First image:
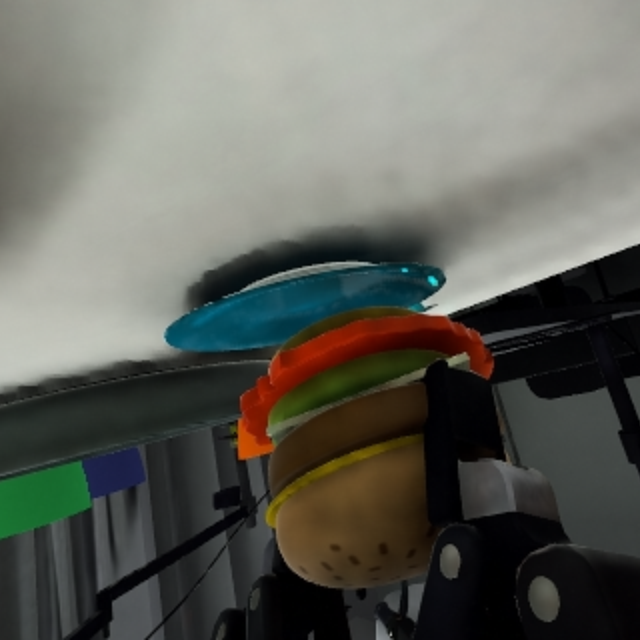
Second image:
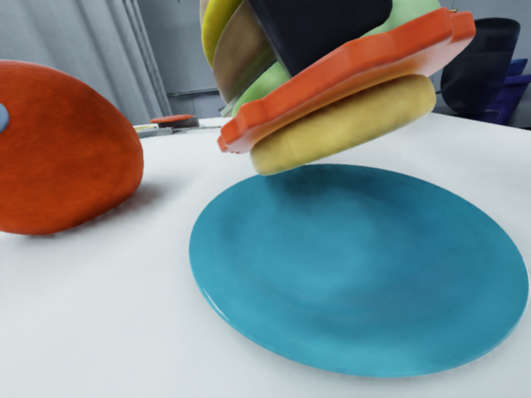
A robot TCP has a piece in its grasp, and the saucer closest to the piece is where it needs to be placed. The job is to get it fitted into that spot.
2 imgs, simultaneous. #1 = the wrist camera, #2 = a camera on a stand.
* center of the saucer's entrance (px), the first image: (317, 315)
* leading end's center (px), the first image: (358, 355)
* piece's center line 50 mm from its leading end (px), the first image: (392, 509)
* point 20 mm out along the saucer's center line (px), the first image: (328, 368)
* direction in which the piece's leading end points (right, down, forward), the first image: [-0.25, -0.74, 0.62]
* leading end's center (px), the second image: (334, 150)
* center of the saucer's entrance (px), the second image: (323, 208)
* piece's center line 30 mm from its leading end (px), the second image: (308, 70)
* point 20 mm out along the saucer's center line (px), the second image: (326, 156)
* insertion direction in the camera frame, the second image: [0.10, 0.87, 0.48]
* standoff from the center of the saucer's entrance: 19 mm
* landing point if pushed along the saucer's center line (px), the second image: (331, 194)
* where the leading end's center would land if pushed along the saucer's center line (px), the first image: (346, 305)

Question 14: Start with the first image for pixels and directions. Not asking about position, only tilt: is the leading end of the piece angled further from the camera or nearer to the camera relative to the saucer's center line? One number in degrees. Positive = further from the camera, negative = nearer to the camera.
25.0

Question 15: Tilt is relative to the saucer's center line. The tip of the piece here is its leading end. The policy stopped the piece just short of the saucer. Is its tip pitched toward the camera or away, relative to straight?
Its tip is pitched away from the camera.

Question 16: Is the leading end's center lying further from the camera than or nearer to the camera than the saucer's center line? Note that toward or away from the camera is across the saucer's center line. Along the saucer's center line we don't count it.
nearer

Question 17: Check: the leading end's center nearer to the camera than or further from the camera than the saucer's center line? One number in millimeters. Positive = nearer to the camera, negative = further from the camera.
5

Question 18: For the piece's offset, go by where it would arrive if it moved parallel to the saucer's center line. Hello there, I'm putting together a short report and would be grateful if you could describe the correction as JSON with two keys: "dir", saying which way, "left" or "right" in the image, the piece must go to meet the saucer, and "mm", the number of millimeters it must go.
{"dir": "left", "mm": 11}

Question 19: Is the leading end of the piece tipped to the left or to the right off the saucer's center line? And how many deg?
right, 1.5°

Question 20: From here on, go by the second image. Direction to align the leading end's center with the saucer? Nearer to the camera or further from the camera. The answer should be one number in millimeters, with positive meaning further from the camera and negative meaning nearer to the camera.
-12

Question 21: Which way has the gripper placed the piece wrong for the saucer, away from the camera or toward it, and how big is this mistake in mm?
Away from the camera, 12 mm.

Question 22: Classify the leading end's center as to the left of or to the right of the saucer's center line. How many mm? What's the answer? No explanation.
right, 3 mm

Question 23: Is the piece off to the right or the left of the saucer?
It's off to the right.

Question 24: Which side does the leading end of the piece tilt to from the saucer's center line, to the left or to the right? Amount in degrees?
right, 20.8°

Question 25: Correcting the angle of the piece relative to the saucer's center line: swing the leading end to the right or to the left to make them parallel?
left
